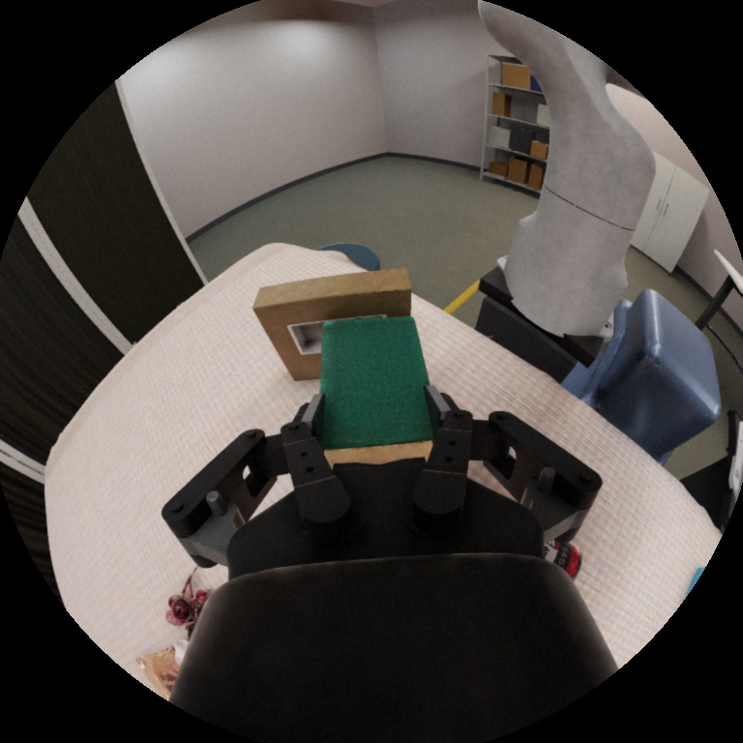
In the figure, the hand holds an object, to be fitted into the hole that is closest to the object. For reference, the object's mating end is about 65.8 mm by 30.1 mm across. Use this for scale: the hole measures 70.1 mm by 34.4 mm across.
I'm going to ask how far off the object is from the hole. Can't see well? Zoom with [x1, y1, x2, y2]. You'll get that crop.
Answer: [250, 240, 490, 480]
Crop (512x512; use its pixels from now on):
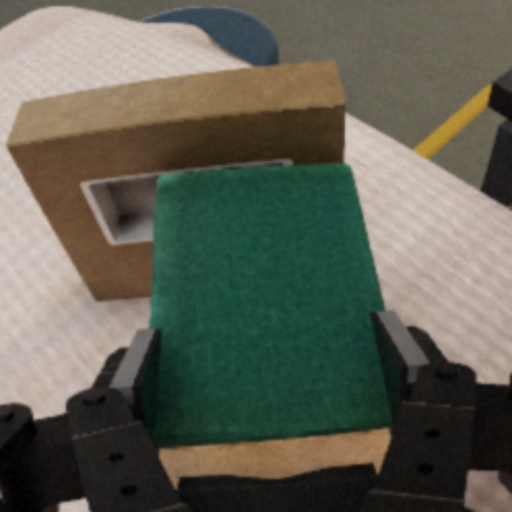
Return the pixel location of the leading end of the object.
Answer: (255, 198)
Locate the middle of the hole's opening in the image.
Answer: (192, 204)
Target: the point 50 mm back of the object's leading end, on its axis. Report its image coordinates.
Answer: (264, 309)
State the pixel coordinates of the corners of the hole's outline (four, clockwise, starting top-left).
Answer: (87, 184), (284, 162), (289, 225), (114, 242)
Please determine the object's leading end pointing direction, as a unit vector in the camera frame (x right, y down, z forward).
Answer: [-0.05, -0.76, 0.65]
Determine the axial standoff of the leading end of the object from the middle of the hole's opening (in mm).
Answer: 3.5 mm
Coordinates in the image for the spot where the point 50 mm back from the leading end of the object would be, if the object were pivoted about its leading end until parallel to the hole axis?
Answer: (261, 321)
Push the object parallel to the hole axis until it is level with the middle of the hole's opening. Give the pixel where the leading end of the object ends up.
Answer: (255, 191)
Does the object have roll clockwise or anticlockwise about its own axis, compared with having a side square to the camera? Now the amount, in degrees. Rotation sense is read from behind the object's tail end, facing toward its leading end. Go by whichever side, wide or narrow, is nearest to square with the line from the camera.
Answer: Clockwise, 0.3°
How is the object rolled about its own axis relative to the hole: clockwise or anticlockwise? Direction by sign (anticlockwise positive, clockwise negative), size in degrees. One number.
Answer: -2.9
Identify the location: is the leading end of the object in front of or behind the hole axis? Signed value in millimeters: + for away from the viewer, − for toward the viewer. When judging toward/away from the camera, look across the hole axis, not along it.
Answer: -7.2
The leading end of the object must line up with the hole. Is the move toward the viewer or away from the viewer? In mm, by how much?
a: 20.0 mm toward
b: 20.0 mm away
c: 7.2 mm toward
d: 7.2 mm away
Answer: d
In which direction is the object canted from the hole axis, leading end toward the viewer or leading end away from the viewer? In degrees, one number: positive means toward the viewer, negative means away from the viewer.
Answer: -6.9
